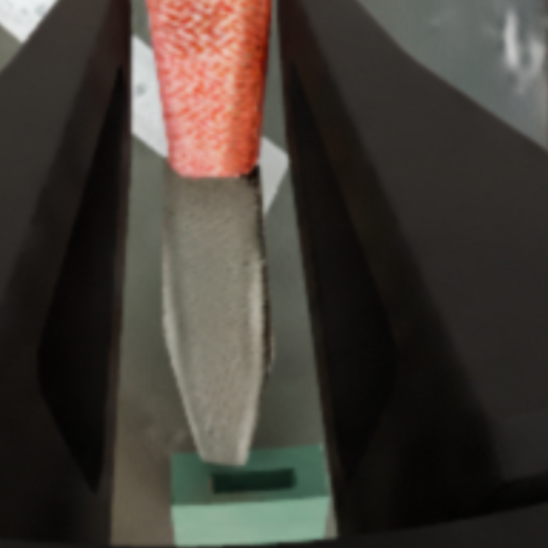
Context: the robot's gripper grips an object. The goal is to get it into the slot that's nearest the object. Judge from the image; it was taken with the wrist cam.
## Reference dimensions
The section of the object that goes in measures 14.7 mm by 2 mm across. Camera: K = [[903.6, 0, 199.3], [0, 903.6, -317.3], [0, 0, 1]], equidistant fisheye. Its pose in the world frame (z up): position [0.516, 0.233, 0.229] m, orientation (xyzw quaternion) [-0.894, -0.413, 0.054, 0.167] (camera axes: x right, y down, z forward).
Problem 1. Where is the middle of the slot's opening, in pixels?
(253, 481)
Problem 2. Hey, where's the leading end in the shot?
(223, 462)
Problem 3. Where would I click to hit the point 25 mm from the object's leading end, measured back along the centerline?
(221, 408)
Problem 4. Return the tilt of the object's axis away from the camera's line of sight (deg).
26.1
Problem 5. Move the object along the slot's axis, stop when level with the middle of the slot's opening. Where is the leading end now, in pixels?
(223, 470)
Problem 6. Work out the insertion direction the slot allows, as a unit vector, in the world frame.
[0.68, -0.52, -0.51]
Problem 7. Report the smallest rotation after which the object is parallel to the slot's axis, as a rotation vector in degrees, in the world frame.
[-2, -3, 0]
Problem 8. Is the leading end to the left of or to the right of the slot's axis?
Left
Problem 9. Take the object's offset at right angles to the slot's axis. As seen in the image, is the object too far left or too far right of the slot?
Too far left
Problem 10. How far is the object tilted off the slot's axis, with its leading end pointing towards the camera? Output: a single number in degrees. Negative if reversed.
-3.6
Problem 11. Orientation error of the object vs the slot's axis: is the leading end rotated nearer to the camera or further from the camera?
Further
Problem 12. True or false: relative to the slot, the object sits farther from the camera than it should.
True
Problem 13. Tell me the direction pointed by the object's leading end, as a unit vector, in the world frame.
[0.66, -0.50, -0.57]
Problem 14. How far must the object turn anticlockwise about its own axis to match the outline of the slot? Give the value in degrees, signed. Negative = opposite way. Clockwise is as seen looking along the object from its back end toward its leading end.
+12.7
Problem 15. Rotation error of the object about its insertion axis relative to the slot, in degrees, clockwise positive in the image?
+12.7
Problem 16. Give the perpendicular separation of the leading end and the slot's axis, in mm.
6.9
